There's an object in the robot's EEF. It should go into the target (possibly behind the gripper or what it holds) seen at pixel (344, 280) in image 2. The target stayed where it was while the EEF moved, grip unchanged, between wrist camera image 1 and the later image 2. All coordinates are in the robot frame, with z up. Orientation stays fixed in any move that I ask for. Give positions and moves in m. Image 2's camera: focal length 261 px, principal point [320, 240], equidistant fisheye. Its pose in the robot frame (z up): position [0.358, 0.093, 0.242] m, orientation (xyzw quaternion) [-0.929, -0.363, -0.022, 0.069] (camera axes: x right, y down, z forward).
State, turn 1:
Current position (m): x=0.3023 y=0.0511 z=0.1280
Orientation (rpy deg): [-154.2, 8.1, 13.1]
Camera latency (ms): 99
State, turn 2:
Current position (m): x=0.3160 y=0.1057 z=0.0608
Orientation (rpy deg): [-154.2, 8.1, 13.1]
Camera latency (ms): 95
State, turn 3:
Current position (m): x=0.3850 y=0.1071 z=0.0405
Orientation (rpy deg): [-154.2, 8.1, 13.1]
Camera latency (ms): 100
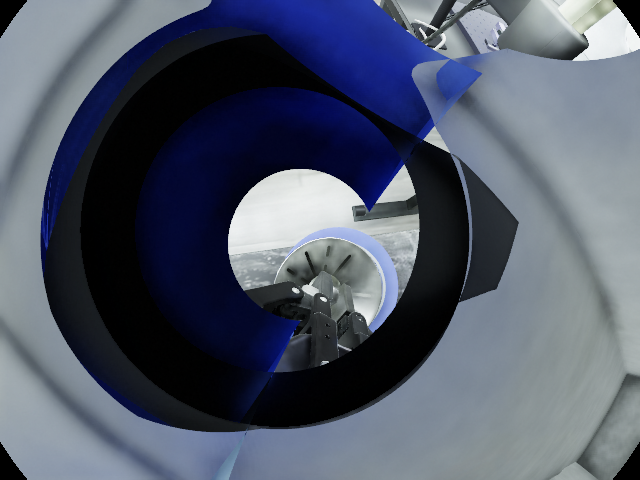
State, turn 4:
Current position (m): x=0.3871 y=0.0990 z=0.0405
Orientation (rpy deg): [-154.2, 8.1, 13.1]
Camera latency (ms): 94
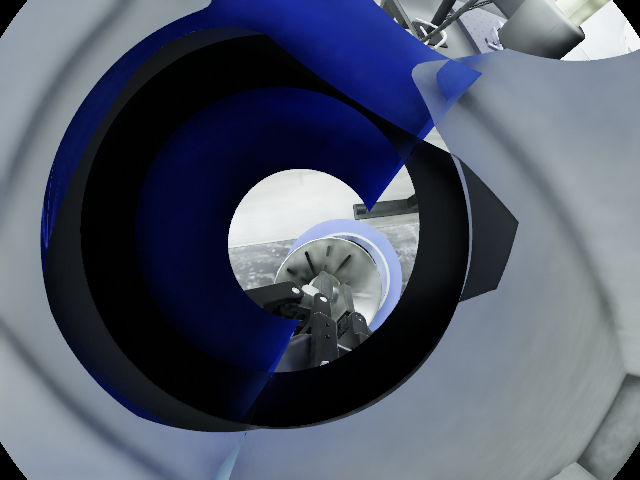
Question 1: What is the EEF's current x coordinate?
0.3871 m
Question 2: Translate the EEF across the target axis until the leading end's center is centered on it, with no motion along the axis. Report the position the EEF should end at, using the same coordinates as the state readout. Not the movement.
x=0.3949 y=0.1171 z=0.0405
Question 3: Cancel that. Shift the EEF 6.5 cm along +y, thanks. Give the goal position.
x=0.3871 y=0.1640 z=0.0405
